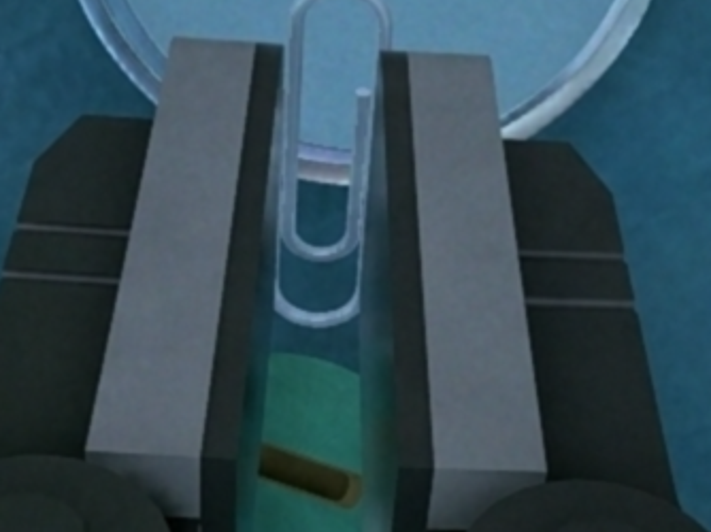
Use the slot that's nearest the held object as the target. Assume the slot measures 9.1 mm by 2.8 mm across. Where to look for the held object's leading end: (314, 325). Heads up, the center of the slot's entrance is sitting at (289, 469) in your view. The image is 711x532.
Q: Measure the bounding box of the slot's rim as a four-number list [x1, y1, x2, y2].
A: [226, 436, 352, 504]

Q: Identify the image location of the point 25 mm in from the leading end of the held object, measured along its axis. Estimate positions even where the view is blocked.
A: (332, 20)

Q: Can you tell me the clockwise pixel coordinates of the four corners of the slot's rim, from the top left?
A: (237, 436), (352, 475), (342, 504), (226, 463)

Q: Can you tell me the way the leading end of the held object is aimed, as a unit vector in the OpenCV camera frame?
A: [-0.07, 0.75, 0.65]

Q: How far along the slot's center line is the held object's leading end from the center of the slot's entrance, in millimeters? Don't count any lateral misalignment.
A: 11.8 mm

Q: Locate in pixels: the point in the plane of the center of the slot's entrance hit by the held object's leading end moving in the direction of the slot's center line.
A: (287, 424)

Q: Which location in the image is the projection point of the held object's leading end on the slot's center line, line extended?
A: (318, 370)

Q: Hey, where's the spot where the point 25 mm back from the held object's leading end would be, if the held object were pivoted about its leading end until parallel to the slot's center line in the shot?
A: (389, 55)

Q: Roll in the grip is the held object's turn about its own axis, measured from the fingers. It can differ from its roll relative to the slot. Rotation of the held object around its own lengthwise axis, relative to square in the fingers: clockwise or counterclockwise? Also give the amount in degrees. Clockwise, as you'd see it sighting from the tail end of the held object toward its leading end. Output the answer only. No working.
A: clockwise, 0.9°

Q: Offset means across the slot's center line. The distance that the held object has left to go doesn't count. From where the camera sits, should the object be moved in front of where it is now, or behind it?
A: in front

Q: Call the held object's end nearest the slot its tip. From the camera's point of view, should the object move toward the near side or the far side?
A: Toward the near side.

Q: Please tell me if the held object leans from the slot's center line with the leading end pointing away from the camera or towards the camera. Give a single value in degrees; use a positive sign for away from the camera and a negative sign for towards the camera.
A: -5.2

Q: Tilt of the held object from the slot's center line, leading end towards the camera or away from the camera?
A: towards

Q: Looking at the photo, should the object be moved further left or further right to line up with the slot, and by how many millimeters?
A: Further right, 1.1 mm

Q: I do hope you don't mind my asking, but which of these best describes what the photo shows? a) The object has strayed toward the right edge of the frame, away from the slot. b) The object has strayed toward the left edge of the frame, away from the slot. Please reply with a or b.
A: b

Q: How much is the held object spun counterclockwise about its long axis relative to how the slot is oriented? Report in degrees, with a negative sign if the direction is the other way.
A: 13.3

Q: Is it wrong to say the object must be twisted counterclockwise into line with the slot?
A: Yes

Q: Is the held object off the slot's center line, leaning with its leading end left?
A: no

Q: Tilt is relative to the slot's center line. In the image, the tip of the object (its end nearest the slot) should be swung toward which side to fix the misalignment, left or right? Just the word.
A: left

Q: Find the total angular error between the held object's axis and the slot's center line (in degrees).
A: 10.3°
